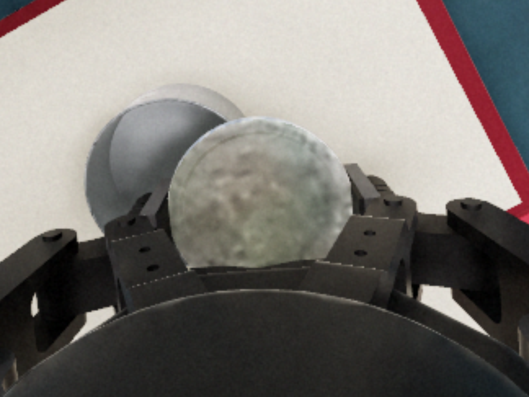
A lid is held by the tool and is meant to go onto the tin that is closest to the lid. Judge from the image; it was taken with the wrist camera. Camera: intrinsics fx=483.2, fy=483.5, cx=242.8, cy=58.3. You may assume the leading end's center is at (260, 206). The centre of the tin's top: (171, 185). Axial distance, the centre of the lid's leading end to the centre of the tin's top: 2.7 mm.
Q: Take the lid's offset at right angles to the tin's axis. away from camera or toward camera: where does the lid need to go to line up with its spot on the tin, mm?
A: toward camera, 0.9 mm
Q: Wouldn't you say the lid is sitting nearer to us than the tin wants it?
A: No
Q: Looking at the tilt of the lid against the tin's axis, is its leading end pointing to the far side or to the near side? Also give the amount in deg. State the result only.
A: far side, 2°
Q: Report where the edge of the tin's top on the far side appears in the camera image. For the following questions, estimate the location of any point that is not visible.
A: (158, 267)
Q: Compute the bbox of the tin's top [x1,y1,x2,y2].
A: [83, 98, 260, 267]
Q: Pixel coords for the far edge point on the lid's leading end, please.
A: (244, 291)
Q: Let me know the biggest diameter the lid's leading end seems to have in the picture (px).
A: 184 px
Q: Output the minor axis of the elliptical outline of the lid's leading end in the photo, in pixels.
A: 175 px
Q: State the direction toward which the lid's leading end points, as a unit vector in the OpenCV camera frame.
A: [0.02, -0.11, 0.99]
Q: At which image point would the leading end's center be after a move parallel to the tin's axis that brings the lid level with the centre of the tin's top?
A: (260, 202)
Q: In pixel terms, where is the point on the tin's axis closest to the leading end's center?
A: (170, 188)
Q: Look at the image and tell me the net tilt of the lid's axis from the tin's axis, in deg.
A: 2°
